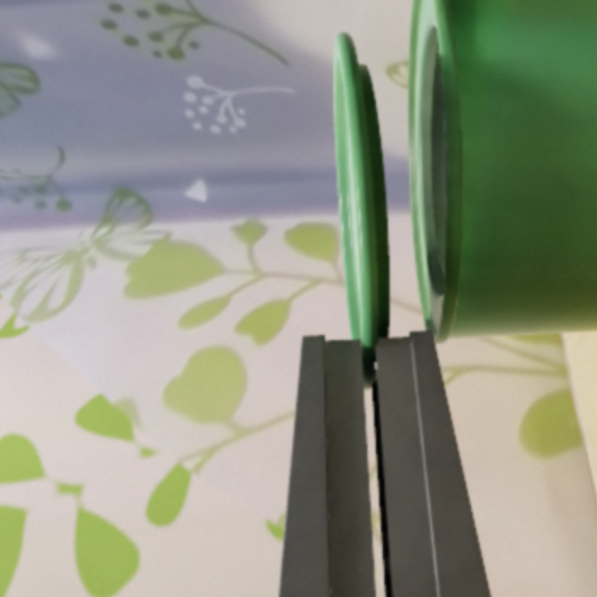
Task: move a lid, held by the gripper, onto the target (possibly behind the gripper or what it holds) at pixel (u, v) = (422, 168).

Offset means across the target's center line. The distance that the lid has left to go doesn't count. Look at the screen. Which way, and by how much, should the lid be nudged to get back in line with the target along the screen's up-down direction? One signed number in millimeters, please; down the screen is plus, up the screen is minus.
-13 mm
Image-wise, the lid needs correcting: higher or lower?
Higher
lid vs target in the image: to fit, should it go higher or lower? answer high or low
high
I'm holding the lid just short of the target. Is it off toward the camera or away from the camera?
It's off toward the camera.
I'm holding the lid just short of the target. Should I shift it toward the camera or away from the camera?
I should shift it away from the camera.
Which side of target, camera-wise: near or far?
Near.
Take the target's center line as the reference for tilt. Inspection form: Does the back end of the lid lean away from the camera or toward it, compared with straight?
The back end leans 5° toward the camera.
